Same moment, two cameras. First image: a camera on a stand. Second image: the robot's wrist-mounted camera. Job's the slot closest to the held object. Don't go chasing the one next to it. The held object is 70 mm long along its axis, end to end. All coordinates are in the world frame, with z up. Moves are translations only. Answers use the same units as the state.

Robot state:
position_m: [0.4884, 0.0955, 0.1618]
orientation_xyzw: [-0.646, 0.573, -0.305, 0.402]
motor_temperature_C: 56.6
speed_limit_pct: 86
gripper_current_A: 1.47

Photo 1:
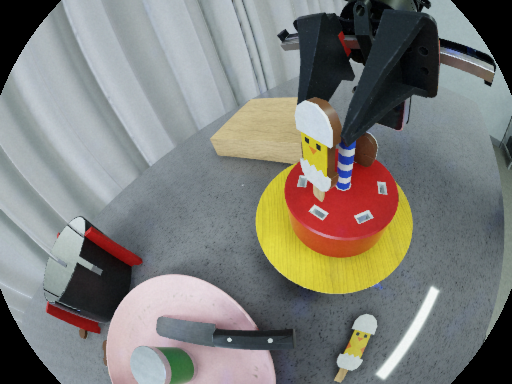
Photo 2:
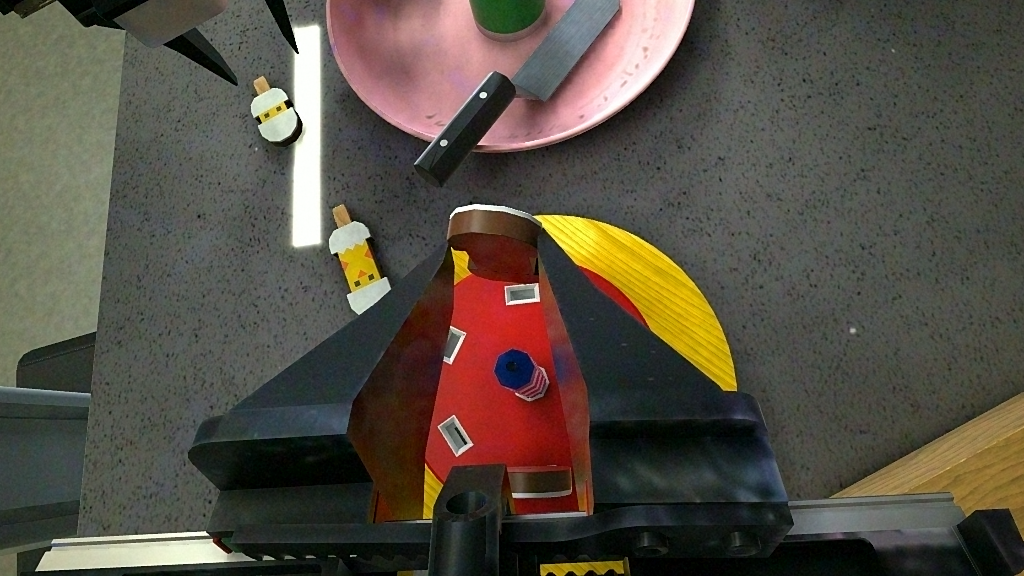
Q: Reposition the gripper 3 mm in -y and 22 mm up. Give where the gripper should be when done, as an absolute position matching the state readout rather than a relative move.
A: [0.4884, 0.0925, 0.1838]
